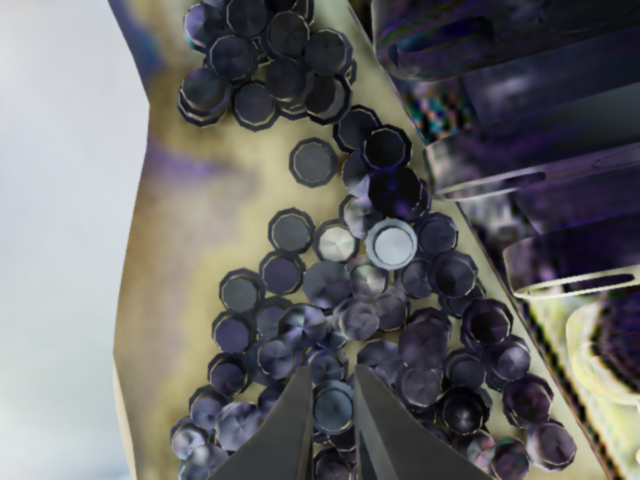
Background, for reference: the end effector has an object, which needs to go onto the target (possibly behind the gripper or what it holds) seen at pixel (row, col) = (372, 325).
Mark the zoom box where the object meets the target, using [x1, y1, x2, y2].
[280, 340, 400, 460]
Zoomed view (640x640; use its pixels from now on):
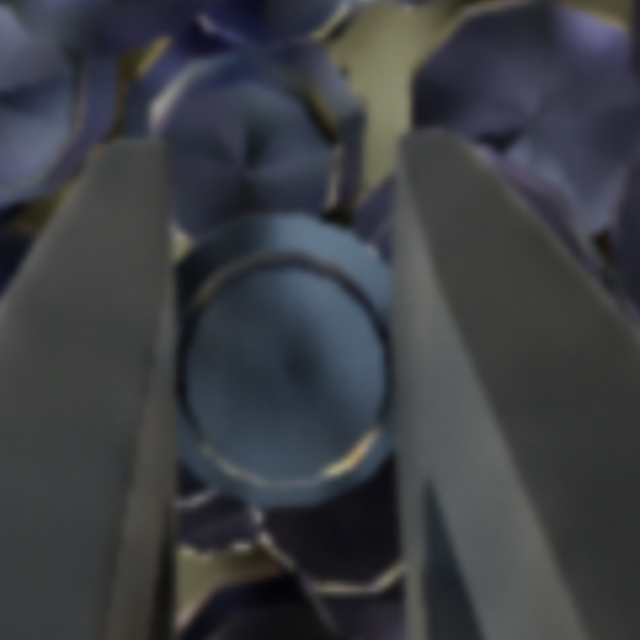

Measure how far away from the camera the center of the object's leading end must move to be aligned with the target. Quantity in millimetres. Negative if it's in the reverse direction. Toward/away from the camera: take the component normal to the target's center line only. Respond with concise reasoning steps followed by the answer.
Leading end at (280, 354), target at (243, 171)
Gap along the axis ≈ 7.8 mm
Pushed straight on, it lands at (277, 279)
Its miss has a component of 108.3 px away from the camera
Scale that way ≈ 18.94 px/mm
Offset = 108.3 / 18.94 = 5.7 mm
Final answer: -5.7

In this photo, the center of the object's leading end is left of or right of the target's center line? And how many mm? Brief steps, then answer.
Leading end at (280, 354), target at (243, 171)
Gap along the axis ≈ 7.8 mm
Pushed straight on, it lands at (277, 279)
Its miss has a component of 32.2 px right
Scale that way ≈ 19.92 px/mm
Offset = 32.2 / 19.92 = 1.6 mm
Final answer: 1.6 mm right

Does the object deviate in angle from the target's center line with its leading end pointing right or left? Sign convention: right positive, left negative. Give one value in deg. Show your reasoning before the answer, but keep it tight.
Leading end at (280, 354)
10 mm back along its center line: (290, 394)
If it were straight, that would be at (285, 467)
The difference has a component of 7.0 px right
At about 23.11 px/mm, that's 7.0 / 23.11 = 0.3 mm
Its tail end leans asin(0.3 / 10) = 2° that way, so its leading end points left
Final answer: -2

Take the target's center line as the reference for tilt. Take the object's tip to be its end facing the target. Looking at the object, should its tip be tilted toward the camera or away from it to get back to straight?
toward

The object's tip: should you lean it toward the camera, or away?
toward

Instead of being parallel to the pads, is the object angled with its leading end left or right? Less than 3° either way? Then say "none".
none

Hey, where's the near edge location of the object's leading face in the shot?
(275, 209)

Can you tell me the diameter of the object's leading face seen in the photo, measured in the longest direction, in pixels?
292

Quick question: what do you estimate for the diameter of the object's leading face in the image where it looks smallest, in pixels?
273

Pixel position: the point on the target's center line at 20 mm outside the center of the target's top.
(244, 368)

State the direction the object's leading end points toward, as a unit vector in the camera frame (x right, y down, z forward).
[-0.01, 0.18, 0.98]
